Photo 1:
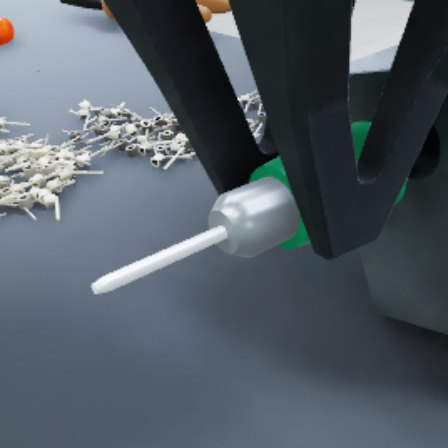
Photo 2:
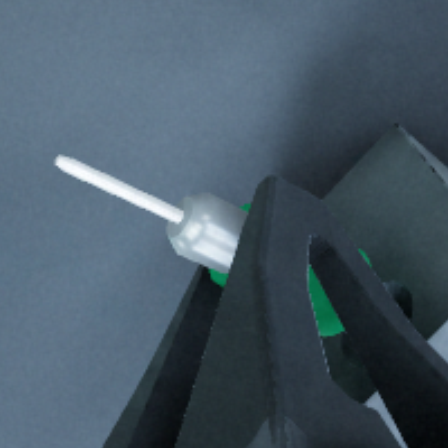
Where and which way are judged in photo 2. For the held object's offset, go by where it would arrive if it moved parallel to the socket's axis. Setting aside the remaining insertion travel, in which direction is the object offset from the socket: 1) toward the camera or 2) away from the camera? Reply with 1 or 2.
2
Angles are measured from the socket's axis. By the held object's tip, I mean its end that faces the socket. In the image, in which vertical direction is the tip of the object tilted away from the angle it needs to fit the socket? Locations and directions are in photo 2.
Up
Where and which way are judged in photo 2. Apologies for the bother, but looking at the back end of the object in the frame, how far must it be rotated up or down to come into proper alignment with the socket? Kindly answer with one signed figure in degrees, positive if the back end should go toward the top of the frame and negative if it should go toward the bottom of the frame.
+7°
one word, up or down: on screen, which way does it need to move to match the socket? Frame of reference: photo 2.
down
